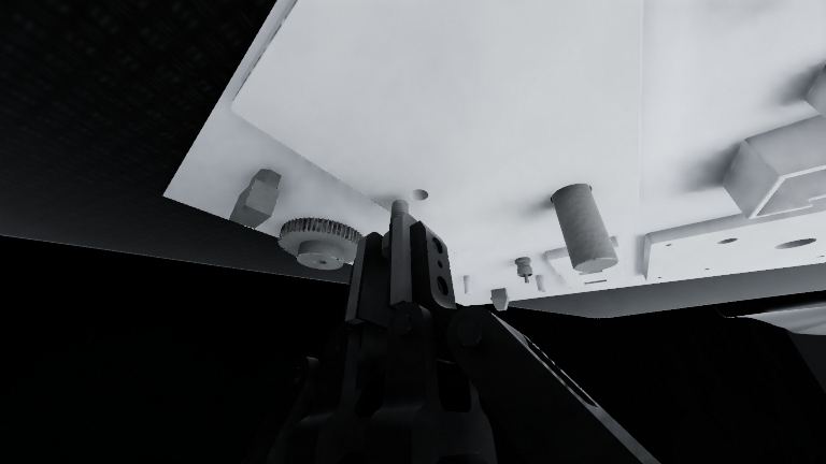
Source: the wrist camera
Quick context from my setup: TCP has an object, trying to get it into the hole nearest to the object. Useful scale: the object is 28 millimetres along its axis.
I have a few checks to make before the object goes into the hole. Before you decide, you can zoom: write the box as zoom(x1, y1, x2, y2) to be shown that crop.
zoom(340, 140, 450, 250)
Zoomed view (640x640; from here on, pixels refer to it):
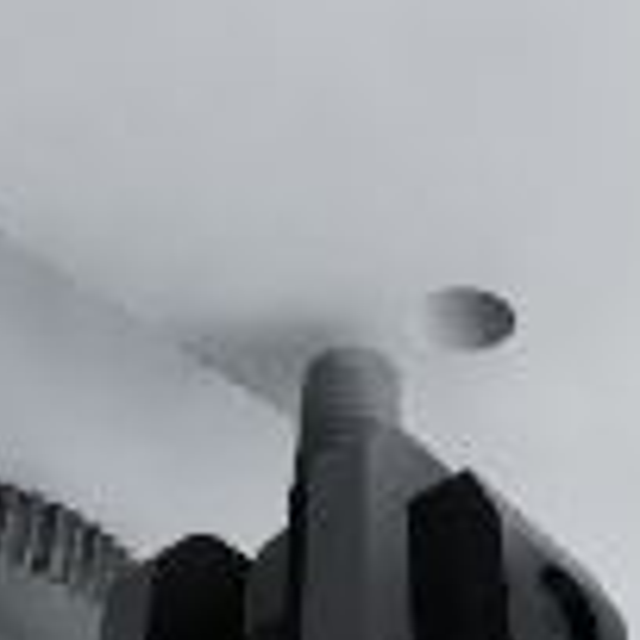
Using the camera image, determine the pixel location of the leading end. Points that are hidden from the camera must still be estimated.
(352, 380)
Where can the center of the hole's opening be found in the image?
(460, 322)
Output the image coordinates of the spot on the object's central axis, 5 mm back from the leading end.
(349, 424)
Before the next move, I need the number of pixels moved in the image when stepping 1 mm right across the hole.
12.0
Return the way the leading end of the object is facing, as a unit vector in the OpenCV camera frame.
[0.03, -0.78, 0.63]
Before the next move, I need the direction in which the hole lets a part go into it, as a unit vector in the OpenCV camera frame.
[0.02, -0.88, 0.47]
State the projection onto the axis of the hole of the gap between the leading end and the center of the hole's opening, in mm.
5
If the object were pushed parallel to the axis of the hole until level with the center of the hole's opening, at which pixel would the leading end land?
(355, 327)
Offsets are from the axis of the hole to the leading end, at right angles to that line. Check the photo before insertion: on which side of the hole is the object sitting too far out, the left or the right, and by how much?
The left, 9 mm
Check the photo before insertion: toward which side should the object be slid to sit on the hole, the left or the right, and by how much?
The right, 9 mm
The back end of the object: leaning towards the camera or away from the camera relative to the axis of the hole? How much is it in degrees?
10.9 degrees towards
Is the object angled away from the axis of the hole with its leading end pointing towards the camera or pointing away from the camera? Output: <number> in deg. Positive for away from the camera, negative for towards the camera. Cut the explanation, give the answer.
+10.9
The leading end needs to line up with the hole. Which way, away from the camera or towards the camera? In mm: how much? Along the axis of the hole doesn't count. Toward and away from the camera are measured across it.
1 mm towards
